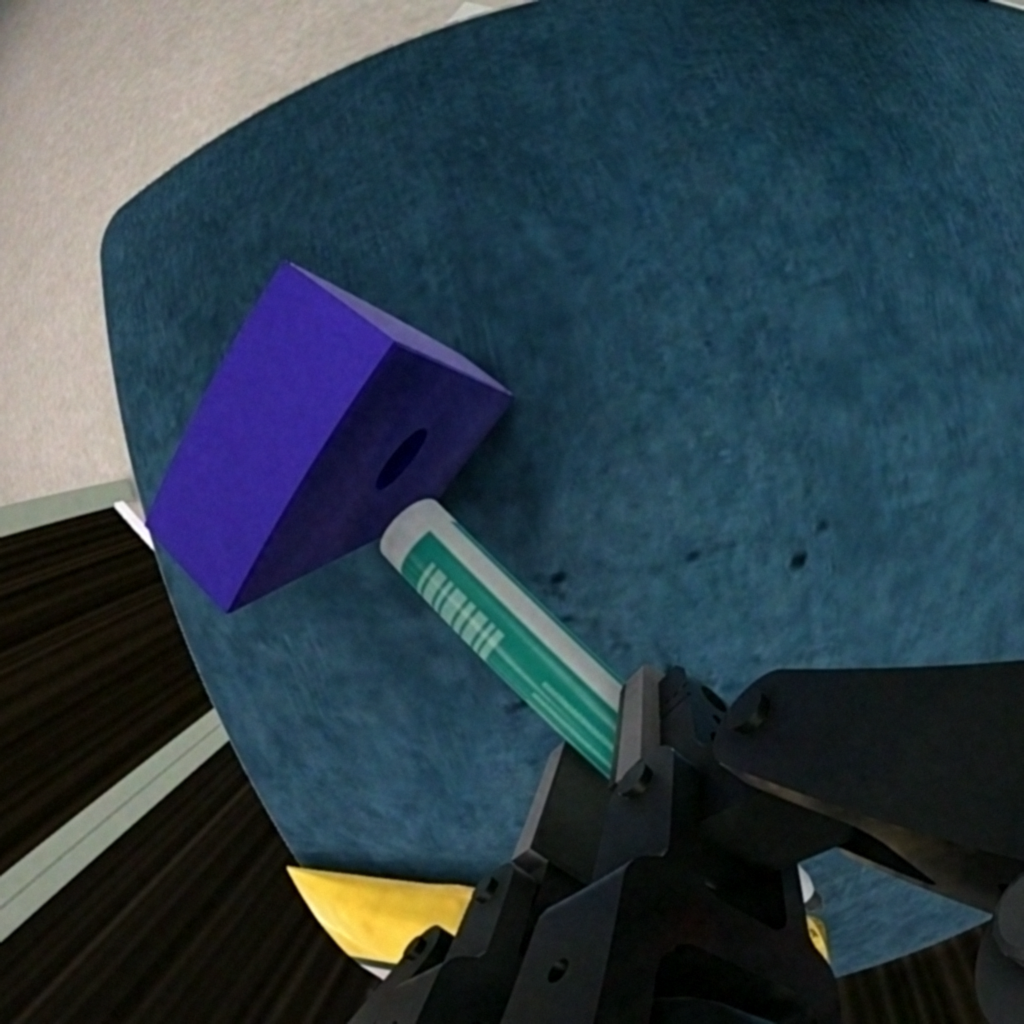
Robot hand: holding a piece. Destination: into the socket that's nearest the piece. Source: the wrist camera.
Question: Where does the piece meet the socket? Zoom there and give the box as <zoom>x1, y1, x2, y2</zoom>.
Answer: <zoom>260, 310, 640, 690</zoom>
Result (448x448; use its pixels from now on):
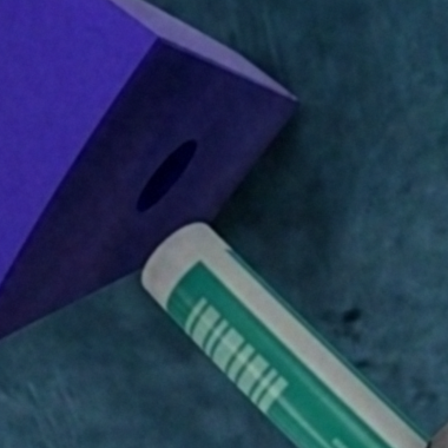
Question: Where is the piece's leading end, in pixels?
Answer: (175, 255)
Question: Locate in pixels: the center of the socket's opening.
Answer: (167, 176)
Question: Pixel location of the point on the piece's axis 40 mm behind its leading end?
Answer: (323, 404)
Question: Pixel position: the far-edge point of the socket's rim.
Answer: (174, 184)
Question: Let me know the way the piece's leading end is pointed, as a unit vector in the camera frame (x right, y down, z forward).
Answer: [-0.70, -0.65, 0.29]
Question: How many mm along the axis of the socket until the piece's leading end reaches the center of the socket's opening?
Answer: 11.8 mm
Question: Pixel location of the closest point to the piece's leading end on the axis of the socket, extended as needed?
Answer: (212, 212)
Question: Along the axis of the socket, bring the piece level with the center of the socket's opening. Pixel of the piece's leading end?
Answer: (129, 217)
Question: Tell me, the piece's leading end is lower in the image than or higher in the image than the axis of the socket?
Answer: Lower
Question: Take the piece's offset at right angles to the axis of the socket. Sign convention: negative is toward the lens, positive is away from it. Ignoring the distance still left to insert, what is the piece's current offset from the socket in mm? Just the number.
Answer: -2.3
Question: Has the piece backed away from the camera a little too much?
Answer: No
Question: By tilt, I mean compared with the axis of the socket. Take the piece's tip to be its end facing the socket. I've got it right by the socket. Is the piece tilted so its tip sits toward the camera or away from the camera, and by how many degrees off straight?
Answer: Tip away from the camera, 14.8°
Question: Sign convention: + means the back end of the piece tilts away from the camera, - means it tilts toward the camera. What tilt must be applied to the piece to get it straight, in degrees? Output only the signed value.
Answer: +14.8
